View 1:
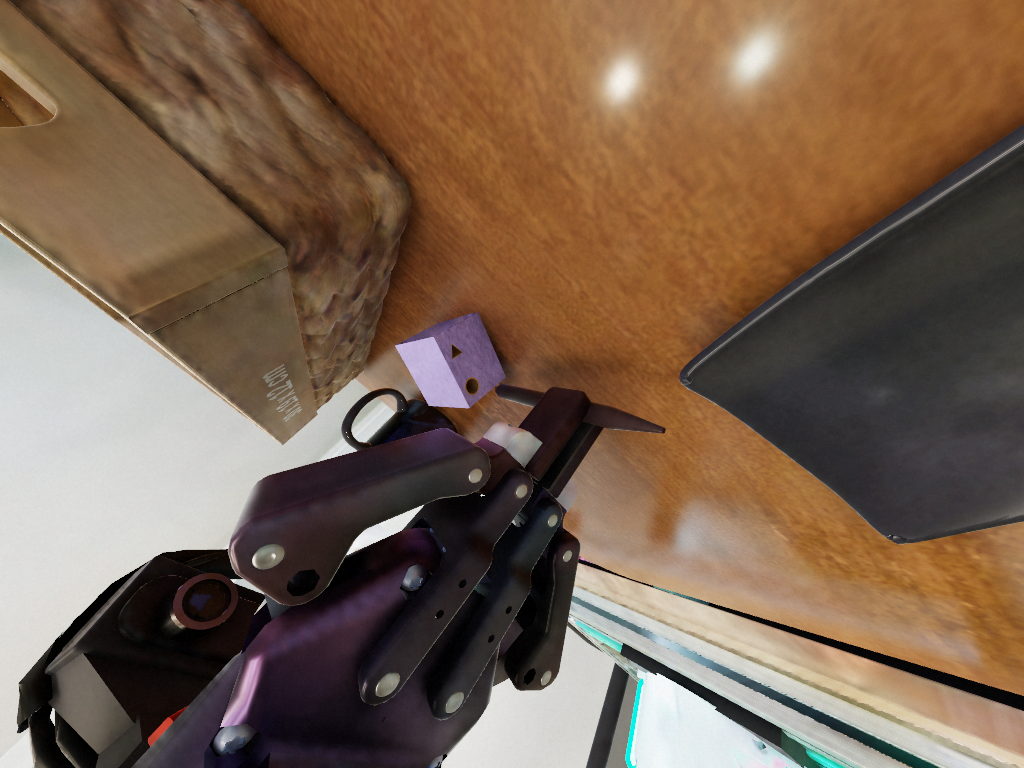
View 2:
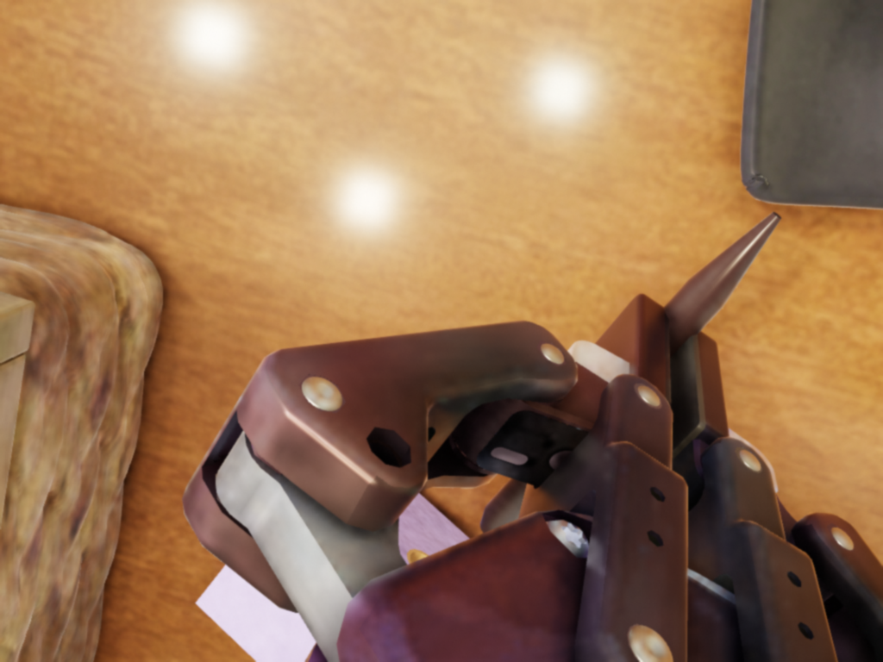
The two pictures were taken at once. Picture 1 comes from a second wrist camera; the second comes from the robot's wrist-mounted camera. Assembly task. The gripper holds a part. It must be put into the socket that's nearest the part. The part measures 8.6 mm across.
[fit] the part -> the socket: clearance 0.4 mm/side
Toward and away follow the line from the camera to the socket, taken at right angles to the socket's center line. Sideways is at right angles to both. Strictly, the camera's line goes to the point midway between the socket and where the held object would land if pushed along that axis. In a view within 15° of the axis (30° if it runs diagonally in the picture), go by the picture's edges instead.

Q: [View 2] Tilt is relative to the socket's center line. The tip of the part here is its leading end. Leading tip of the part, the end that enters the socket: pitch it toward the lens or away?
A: Toward the lens
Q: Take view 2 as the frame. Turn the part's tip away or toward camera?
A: toward
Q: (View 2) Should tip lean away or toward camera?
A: toward
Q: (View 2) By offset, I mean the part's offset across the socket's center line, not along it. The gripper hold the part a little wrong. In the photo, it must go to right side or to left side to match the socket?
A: Left side
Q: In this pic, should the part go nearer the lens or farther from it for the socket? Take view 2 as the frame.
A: Nearer
